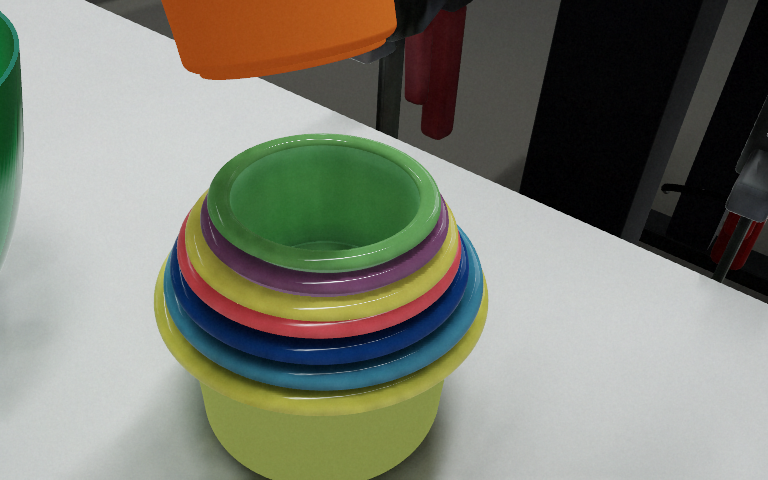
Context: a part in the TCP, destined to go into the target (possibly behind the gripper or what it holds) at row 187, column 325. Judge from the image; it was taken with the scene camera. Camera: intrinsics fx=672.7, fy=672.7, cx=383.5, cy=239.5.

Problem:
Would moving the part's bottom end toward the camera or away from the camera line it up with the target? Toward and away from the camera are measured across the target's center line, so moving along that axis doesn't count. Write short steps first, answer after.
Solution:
Bottom at (293, 57), target at (325, 187)
Gap along the axis ≈ 35.1 mm
Pushed straight in, it lands at (296, 203)
Its miss has a component of 15.6 px toward the camera
Scale that way ≈ 2.44 px/mm
Offset = 15.6 / 2.44 = 6.4 mm
Final answer: away

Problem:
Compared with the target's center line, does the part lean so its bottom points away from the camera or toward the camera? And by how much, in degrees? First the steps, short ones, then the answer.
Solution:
If it were straight, the part would be seen about 67° from end-on
It's seen about 83° from end-on
Its rear end leans 83 - 67 = 16° away from the camera, so its bottom points toward the camera
Final answer: toward, 16°

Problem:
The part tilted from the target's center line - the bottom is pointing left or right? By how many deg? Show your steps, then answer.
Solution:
Bottom at (293, 57)
10 mm back along its center line: (282, 3)
If it were straight, that would be at (292, 6)
The difference has a component of 10.7 px left
At about 5.35 px/mm, that's 10.7 / 5.35 = 2.0 mm
Its rear end leans asin(2.0 / 10) = 12° that way, so its bottom points right
Final answer: right, 12°

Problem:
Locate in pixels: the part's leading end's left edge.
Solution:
(193, 75)

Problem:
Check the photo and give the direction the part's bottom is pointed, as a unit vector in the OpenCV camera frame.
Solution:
[0.16, 0.90, 0.40]

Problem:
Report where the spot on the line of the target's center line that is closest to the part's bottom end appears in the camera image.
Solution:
(327, 45)
